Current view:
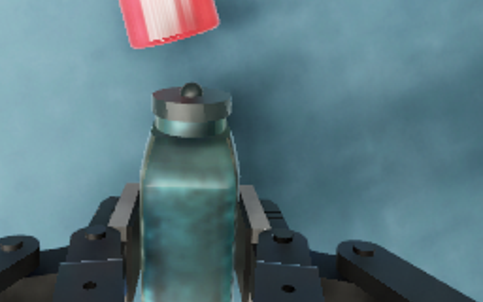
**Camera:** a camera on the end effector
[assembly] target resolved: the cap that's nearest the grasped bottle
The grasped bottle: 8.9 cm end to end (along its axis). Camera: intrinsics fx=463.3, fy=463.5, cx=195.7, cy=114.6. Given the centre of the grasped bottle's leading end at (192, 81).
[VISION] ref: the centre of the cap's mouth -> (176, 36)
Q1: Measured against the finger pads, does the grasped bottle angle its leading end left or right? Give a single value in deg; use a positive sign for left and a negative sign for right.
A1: 0
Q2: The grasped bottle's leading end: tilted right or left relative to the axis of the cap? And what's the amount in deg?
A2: right, 16°
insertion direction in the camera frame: [-0.25, -0.94, -0.24]
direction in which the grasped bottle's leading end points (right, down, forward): [0.02, -0.96, -0.27]
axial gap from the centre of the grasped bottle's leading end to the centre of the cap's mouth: 13.1 mm
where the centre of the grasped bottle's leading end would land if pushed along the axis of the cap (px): (180, 38)
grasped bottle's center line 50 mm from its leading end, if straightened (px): (231, 230)
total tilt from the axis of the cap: 16°
